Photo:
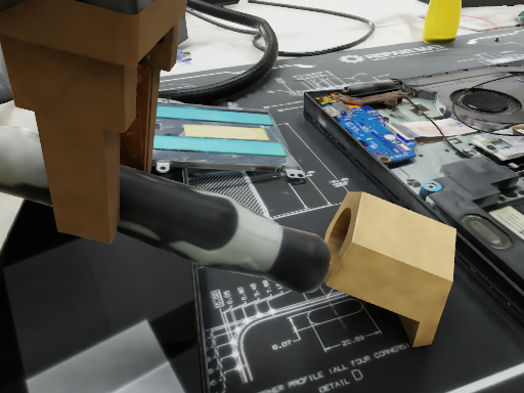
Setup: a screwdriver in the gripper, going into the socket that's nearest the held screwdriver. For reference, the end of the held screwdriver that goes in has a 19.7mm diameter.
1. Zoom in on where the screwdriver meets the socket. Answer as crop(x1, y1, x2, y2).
crop(100, 73, 420, 393)
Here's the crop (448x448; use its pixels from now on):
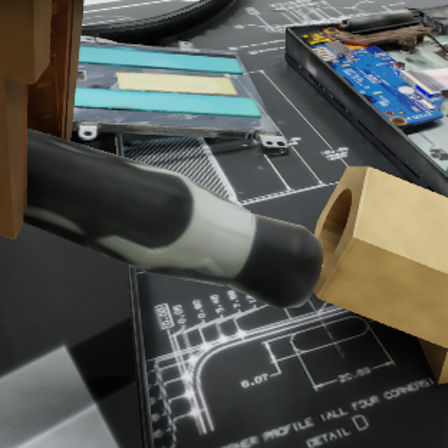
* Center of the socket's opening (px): x=332, y=227
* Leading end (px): x=306, y=272
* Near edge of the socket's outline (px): x=344, y=229
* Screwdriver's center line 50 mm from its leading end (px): x=85, y=195
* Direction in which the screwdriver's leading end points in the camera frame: [0.92, 0.35, 0.18]

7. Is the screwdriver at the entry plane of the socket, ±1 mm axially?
No
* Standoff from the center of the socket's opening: 5.1 mm
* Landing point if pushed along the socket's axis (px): x=328, y=281
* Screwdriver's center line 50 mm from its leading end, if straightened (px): x=91, y=189

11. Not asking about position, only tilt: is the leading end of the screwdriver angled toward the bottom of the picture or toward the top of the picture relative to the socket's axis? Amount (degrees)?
Up, 1°

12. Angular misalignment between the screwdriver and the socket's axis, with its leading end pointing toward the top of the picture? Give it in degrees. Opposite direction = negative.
1

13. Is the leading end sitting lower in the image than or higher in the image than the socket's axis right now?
Lower

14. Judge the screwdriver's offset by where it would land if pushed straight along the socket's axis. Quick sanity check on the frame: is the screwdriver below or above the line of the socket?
Below

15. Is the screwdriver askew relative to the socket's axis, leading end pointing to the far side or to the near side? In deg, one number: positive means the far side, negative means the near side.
8

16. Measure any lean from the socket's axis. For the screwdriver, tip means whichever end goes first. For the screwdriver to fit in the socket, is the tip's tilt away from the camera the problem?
Yes

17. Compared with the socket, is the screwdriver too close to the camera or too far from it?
Too close

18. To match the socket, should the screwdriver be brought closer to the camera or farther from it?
Farther
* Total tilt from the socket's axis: 8°
